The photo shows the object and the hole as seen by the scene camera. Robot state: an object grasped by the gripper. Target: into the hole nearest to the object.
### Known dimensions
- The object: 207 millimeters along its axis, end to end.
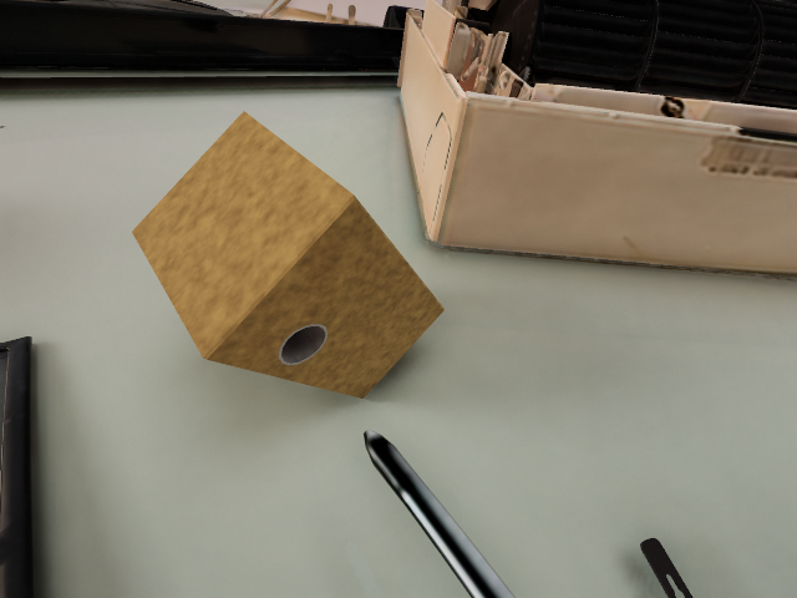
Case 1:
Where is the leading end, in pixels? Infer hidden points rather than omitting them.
(366, 432)

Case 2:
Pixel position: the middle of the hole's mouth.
(304, 344)

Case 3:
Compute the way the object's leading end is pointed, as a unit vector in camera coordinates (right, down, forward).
[-0.57, -0.47, 0.67]

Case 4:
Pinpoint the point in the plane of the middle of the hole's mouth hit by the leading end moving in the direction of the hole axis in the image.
(305, 353)

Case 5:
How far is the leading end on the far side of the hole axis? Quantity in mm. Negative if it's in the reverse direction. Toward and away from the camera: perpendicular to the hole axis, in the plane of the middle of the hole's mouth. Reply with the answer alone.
3

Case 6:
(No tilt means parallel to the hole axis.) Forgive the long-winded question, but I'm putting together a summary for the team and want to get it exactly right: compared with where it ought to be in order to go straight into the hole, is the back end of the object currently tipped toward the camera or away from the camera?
Toward

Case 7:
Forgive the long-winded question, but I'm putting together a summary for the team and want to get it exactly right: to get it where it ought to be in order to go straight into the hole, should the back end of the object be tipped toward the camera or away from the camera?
Away
